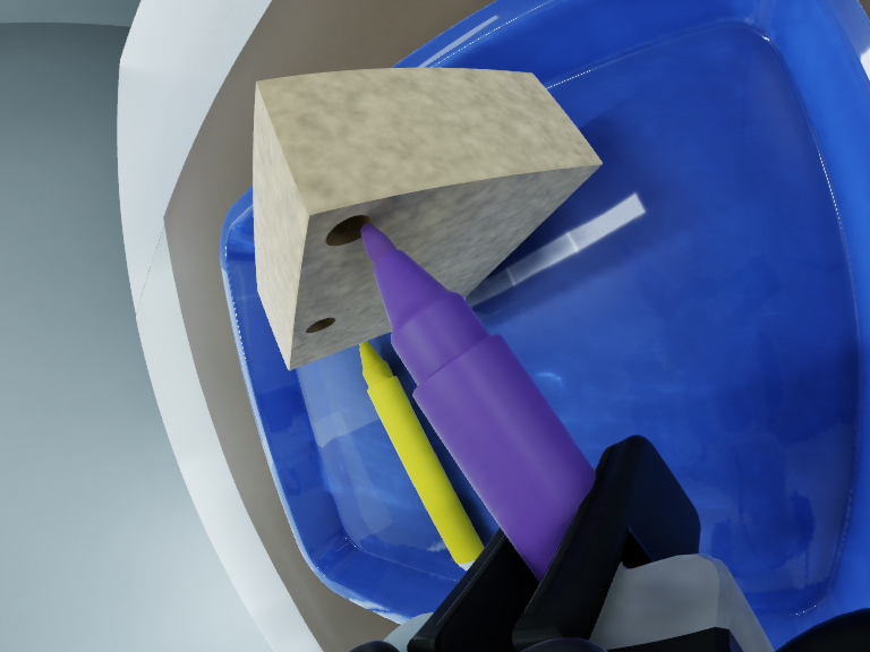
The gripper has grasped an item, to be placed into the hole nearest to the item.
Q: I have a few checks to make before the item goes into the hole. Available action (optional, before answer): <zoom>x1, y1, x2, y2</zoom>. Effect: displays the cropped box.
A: <zoom>250, 170, 510, 430</zoom>
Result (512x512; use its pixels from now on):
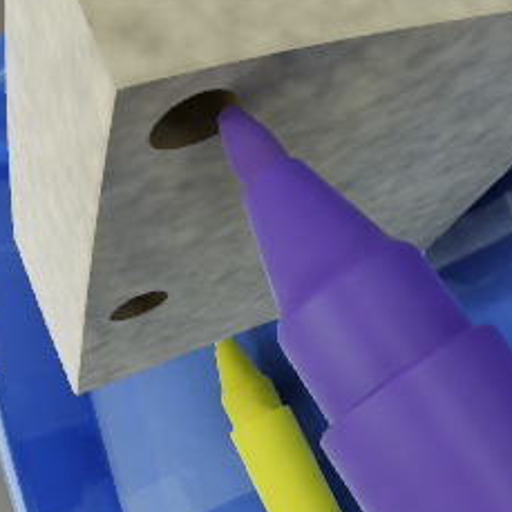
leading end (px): [225, 108]
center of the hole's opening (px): [196, 120]
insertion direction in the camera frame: [-0.44, -0.88, 0.17]
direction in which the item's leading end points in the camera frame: [-0.54, -0.80, 0.24]
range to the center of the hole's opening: 6.9 cm
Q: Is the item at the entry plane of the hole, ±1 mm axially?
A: yes
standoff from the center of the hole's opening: 0.2 mm
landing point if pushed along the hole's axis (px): [224, 106]
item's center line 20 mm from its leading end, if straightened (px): [328, 319]
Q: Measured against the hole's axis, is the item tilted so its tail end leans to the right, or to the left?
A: right
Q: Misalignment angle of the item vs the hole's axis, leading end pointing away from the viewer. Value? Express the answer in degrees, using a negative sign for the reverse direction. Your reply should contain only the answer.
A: 5
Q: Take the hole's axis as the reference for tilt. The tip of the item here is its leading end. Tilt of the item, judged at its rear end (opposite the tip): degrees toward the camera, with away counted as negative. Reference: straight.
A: 5°
